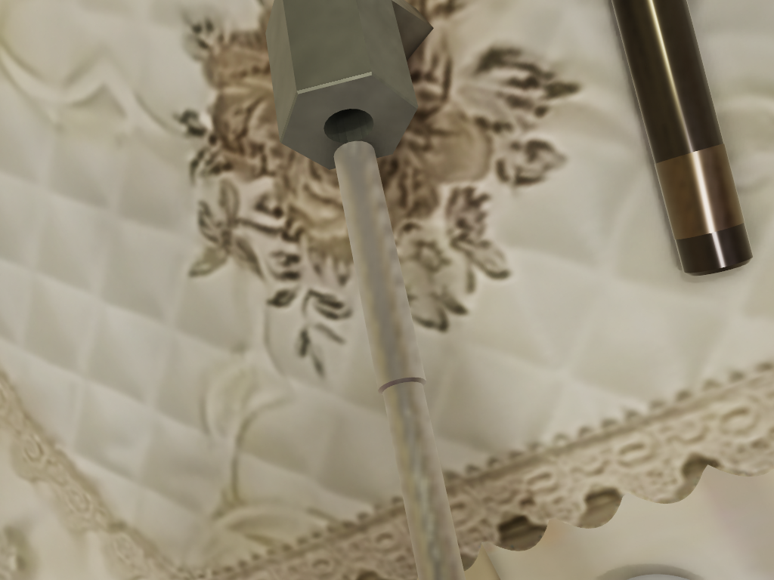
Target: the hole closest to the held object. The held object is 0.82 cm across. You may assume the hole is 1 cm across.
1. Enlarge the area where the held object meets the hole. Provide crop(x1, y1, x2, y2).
crop(210, 70, 460, 320)
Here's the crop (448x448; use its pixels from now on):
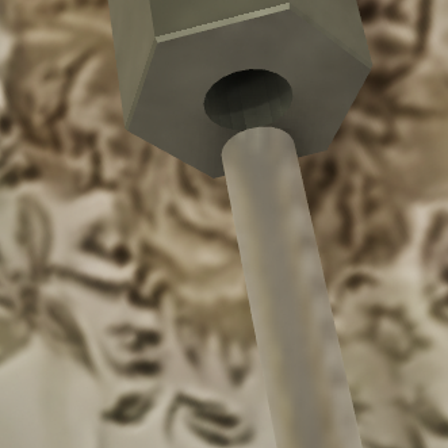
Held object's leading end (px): (258,151)
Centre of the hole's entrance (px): (248,100)
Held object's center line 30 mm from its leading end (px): (306,385)
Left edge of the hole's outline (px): (203,108)
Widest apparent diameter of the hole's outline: 89 px
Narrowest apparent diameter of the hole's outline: 59 px
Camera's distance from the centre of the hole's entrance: 14.4 cm
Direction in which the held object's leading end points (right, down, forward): [-0.18, -0.87, 0.45]
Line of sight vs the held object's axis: 52°
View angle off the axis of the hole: 50°
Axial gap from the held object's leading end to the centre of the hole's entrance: 5.8 mm
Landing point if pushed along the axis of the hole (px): (250,111)

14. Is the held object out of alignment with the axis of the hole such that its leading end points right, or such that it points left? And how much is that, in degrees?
Left, 1°

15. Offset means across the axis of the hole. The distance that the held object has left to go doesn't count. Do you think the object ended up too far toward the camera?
No

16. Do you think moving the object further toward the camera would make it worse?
No
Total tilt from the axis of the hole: 1°
